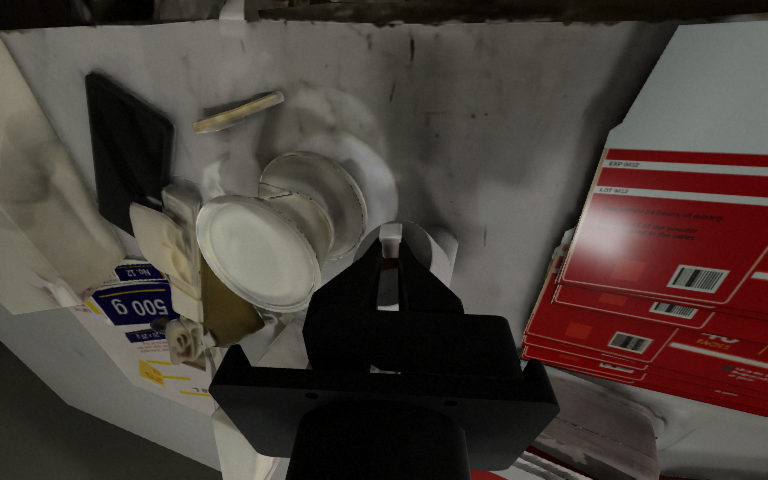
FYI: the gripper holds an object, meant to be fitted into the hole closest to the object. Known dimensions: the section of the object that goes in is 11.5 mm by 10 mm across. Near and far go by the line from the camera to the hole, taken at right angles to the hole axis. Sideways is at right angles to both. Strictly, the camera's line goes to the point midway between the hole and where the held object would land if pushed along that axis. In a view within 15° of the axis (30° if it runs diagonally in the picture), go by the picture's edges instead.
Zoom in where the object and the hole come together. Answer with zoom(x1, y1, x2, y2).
zoom(330, 200, 440, 310)
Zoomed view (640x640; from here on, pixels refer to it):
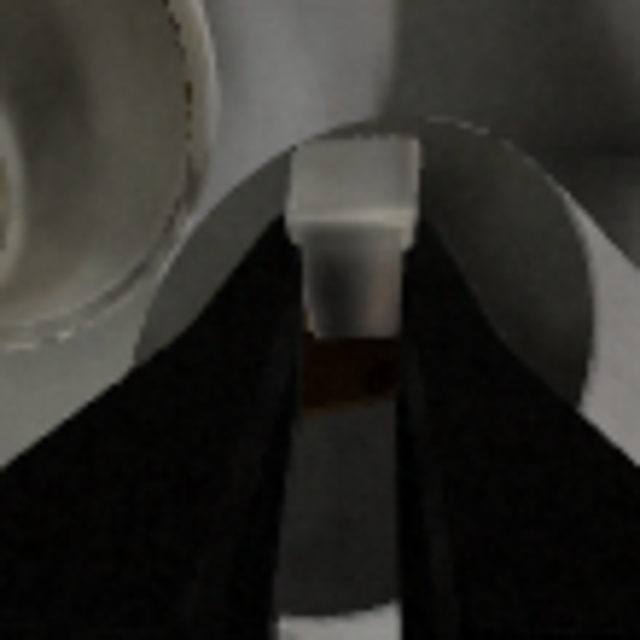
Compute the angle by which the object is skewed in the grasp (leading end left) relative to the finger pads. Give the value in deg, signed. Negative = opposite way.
-2
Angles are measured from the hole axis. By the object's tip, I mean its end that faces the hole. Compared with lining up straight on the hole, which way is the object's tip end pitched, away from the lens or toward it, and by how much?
Away from the lens, 19°
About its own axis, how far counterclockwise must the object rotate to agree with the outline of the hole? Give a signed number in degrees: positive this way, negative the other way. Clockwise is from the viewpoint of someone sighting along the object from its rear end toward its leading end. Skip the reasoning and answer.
1
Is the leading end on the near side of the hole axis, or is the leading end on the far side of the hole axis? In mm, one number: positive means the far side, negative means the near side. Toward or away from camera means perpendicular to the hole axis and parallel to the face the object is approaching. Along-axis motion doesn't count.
-1.3
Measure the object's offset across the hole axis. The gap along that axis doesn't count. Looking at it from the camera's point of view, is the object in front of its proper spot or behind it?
front
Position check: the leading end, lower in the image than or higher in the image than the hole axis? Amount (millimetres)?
higher, 5.1 mm
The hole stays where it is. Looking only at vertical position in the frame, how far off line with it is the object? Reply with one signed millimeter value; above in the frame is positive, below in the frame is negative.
+5.1 mm
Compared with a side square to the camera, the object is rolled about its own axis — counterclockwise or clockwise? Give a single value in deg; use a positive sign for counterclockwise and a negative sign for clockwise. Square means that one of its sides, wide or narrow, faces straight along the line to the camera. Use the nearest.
-6
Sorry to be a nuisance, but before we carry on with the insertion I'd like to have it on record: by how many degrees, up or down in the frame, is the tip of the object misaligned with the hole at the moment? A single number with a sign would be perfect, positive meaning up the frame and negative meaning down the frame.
-20°
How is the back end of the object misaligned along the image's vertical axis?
Tilted up
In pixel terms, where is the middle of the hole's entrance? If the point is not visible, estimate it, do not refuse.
(344, 354)
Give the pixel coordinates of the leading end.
(355, 304)
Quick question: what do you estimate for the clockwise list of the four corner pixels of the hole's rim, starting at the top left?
(295, 316), (397, 296), (397, 393), (292, 412)
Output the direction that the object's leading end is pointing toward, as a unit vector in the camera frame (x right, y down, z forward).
[0.04, 0.49, 0.87]
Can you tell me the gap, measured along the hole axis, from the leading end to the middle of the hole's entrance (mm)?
5.6 mm
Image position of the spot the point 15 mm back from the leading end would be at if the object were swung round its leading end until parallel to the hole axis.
(284, 249)
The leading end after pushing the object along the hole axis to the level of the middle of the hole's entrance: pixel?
(379, 322)
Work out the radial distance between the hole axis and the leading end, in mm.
5.2 mm
